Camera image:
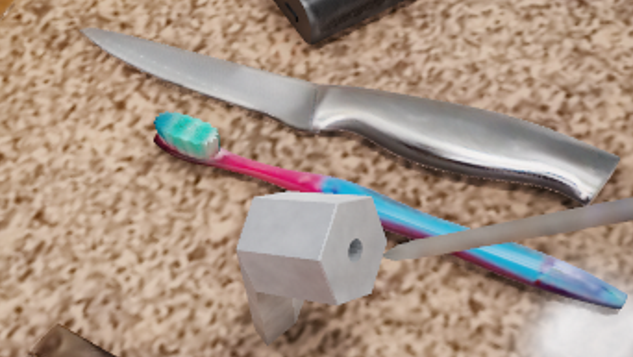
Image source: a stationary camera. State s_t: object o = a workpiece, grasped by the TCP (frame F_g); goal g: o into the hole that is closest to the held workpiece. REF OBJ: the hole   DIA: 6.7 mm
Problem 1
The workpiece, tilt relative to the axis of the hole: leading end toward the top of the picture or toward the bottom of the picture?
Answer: down
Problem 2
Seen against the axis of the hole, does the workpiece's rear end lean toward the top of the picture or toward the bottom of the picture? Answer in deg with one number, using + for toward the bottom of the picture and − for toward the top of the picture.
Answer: -14
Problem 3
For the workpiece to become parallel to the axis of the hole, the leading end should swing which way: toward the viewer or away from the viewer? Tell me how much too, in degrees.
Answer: 7° toward
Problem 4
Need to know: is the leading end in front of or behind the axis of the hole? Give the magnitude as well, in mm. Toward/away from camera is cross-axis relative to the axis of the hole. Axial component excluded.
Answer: 7 mm behind
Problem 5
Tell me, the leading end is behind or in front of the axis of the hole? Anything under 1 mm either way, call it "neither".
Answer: behind
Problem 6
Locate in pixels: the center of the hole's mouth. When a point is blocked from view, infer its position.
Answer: (355, 250)
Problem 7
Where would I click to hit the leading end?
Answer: (383, 255)
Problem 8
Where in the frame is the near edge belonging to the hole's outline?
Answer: (348, 249)
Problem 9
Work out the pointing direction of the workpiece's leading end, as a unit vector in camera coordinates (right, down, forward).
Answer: [-0.62, 0.08, 0.78]
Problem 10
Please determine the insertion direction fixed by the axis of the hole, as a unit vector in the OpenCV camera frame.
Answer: [-0.70, -0.16, 0.69]
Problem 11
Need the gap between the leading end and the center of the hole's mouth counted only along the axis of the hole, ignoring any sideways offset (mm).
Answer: 4
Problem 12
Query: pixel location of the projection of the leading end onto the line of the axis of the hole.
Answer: (369, 252)
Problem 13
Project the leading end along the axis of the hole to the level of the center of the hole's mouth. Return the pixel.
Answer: (369, 253)
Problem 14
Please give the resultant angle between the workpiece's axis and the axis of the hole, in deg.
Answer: 16
